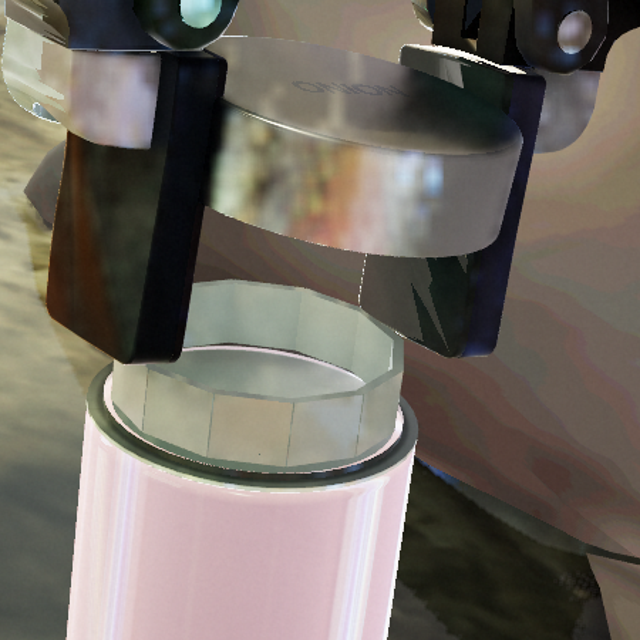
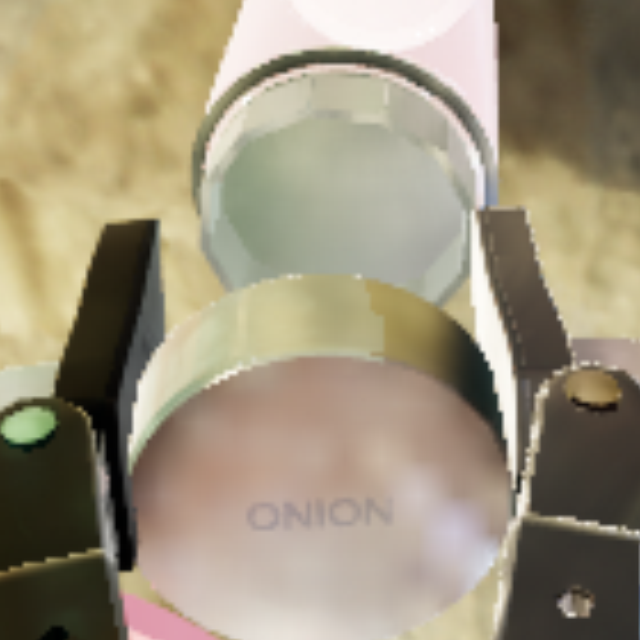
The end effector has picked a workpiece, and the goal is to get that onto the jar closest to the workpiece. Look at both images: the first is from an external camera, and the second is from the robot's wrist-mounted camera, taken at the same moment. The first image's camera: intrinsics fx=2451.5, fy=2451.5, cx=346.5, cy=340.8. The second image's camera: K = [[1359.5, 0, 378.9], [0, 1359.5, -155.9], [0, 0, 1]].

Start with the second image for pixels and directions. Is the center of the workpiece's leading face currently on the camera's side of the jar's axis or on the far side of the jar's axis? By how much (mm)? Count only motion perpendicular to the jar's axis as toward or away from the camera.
9.7 mm to the far side
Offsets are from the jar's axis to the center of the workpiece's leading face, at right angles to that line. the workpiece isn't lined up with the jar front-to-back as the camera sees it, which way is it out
back, away from the camera
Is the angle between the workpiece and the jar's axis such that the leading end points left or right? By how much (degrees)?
7 deg left
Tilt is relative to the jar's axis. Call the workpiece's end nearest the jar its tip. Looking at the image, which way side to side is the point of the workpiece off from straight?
Left
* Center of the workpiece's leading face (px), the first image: (324, 190)
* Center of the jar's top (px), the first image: (262, 337)
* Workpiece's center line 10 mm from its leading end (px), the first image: (343, 112)
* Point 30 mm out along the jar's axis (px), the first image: (288, 116)
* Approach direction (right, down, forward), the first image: [-0.12, 0.91, 0.40]
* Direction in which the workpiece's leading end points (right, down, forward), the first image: [-0.22, 0.91, 0.34]
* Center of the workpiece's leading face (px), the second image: (317, 424)
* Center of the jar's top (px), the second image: (337, 230)
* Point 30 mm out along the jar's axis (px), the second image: (311, 395)
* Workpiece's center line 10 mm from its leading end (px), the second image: (318, 491)
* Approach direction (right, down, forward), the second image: [0.07, -0.34, 0.94]
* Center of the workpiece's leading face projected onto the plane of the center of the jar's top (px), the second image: (336, 291)
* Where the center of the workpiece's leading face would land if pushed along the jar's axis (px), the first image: (301, 369)
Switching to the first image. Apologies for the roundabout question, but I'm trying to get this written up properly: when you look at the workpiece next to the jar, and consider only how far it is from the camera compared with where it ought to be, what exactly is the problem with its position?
It's too close to the camera
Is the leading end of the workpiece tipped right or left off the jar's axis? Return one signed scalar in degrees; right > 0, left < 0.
-6
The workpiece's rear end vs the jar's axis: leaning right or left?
Right
